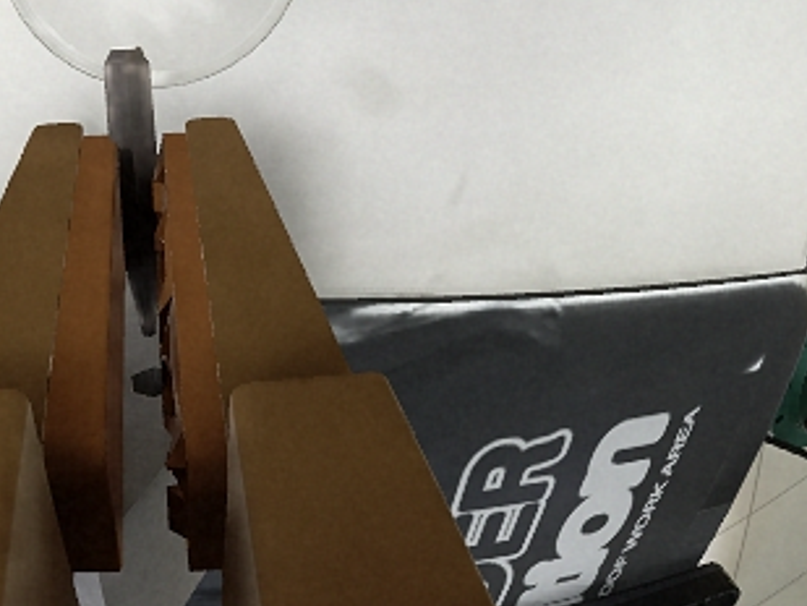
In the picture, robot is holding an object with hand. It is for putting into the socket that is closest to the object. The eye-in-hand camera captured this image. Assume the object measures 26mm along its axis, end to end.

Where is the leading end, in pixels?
(149, 333)
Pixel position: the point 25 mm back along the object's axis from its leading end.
(127, 63)
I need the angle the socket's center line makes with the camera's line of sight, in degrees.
55°
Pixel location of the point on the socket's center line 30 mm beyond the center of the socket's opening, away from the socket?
(127, 103)
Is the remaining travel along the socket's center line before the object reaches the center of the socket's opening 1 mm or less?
no
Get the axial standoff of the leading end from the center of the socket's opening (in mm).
9.4 mm
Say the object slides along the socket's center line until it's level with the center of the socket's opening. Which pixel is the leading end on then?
(157, 412)
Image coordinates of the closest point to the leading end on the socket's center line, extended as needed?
(146, 305)
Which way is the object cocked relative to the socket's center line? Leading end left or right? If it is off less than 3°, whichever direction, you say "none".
none
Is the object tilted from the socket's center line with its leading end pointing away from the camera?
no
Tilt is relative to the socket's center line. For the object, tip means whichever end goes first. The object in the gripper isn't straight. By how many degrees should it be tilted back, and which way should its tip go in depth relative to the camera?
4°, tip away from the camera
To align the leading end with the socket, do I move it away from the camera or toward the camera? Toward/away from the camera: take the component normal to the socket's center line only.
away
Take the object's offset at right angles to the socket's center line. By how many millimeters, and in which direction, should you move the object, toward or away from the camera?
5.5 mm away from the camera
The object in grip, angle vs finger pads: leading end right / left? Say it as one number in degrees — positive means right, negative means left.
2
